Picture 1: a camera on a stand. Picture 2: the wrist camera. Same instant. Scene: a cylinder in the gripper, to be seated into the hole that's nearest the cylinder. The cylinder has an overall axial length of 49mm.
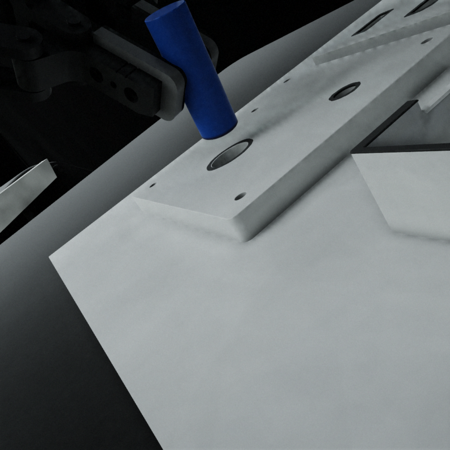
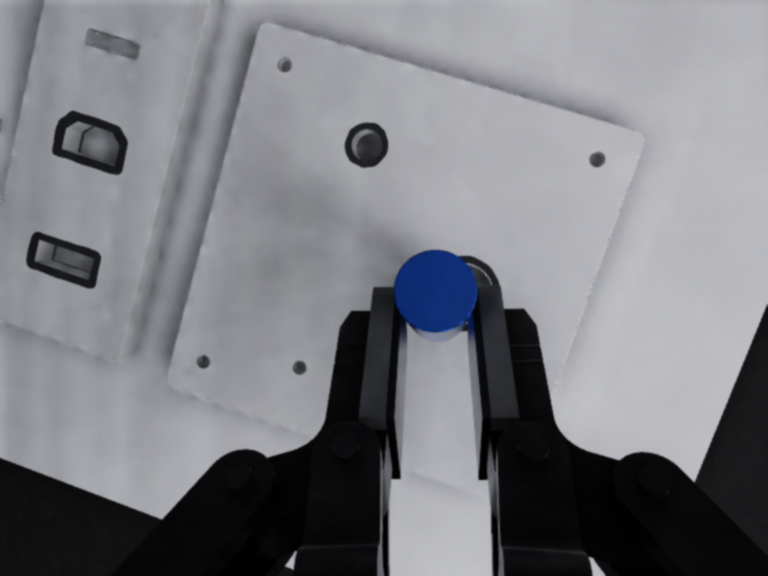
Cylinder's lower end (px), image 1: (220, 129)
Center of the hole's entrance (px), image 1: (229, 154)
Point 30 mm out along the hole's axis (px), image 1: (187, 88)
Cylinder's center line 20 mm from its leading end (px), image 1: (199, 85)
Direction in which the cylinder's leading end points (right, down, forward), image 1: [0.39, 0.75, 0.54]
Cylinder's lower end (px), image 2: (437, 312)
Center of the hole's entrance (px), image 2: (461, 293)
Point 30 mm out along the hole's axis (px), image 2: (460, 308)
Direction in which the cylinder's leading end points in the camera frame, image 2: [0.09, 0.12, 0.99]
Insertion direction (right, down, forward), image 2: [0.14, -0.10, 0.99]
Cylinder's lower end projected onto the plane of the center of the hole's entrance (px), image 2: (439, 307)
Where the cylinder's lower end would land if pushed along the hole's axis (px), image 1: (231, 147)

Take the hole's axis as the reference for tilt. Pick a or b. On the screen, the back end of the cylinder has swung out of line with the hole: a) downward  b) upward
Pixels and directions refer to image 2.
b

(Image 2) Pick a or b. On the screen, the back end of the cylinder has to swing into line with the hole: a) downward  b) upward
a

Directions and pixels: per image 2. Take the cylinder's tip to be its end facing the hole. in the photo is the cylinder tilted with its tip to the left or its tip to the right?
left

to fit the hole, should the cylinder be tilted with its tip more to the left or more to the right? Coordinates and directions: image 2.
right

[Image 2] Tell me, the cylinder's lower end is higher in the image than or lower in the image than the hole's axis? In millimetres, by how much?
4 mm lower

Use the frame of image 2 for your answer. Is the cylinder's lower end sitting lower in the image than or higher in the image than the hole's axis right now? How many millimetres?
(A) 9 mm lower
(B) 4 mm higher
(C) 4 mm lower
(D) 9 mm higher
C

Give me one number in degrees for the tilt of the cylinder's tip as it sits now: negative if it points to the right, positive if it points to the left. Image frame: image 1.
+7°

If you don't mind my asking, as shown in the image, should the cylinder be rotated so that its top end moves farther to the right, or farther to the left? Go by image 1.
Its top end should move 7° farther to the left.
